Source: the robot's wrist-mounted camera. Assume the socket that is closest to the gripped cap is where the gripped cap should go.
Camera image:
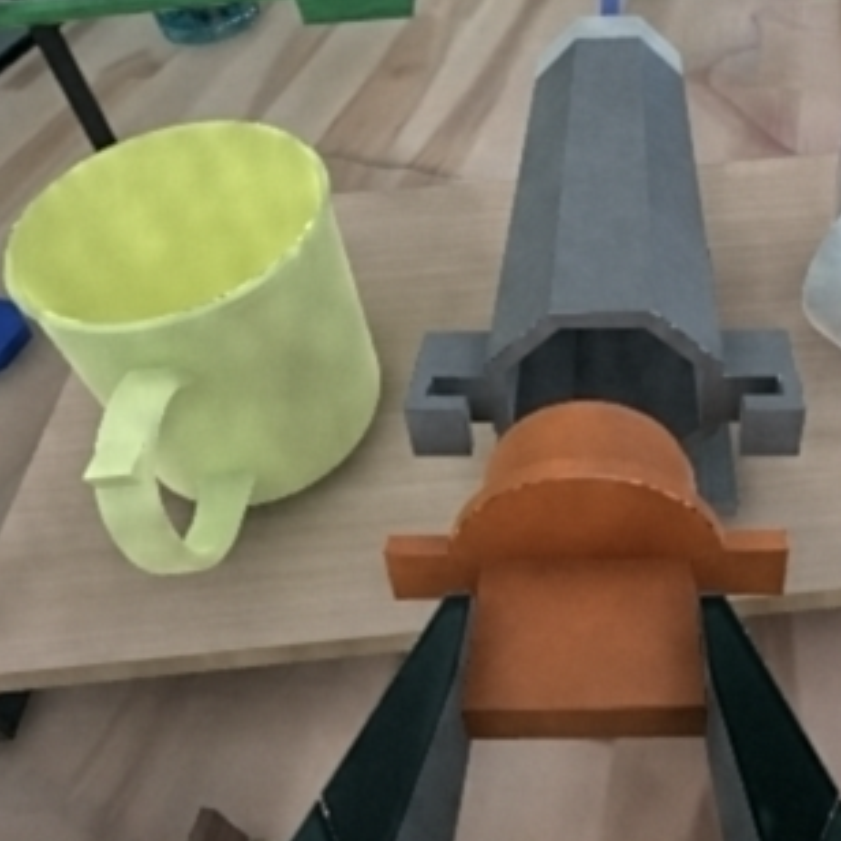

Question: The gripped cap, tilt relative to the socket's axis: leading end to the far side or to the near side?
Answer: Far side
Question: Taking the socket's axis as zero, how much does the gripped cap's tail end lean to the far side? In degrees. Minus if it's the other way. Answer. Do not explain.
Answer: -4.0
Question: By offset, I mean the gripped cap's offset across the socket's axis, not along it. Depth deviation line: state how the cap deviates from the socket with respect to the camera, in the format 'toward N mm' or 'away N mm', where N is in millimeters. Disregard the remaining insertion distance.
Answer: toward 2.6 mm
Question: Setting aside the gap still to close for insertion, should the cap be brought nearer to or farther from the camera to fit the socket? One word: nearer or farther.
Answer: farther
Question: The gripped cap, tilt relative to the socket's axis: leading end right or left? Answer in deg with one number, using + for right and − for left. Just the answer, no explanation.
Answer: -1.0
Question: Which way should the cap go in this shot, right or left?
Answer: It should go right.
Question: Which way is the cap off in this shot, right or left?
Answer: It's off to the left.
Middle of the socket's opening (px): (604, 400)
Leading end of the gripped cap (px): (588, 473)
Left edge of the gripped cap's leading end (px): (489, 471)
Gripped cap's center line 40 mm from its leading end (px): (585, 682)
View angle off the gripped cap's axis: 47.0°
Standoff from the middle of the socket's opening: 20.7 mm
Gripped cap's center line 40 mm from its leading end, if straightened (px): (580, 693)
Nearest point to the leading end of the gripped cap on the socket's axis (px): (603, 482)
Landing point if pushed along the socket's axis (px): (590, 391)
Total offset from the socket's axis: 3.9 mm
